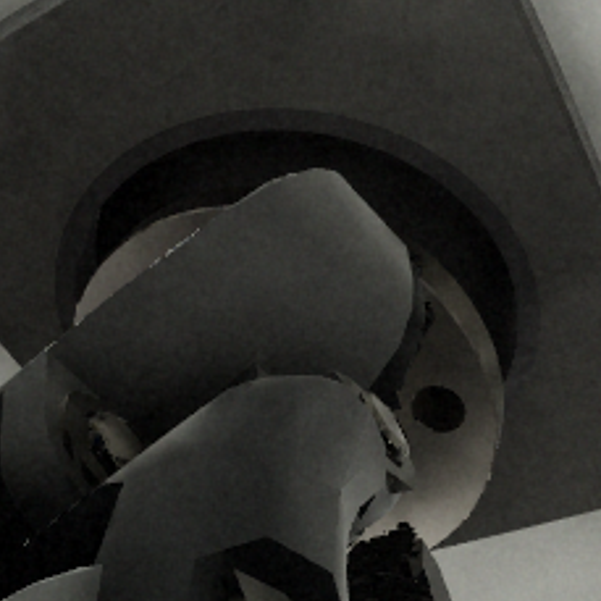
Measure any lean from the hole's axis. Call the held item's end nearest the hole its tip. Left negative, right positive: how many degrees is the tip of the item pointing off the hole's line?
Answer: 11°

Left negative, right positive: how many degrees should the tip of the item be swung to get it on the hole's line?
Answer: -11°

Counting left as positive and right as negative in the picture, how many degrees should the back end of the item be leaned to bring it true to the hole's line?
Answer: -11°

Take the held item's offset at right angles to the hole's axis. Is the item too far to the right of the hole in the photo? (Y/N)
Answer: Y

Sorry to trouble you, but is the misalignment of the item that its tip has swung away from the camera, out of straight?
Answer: Yes
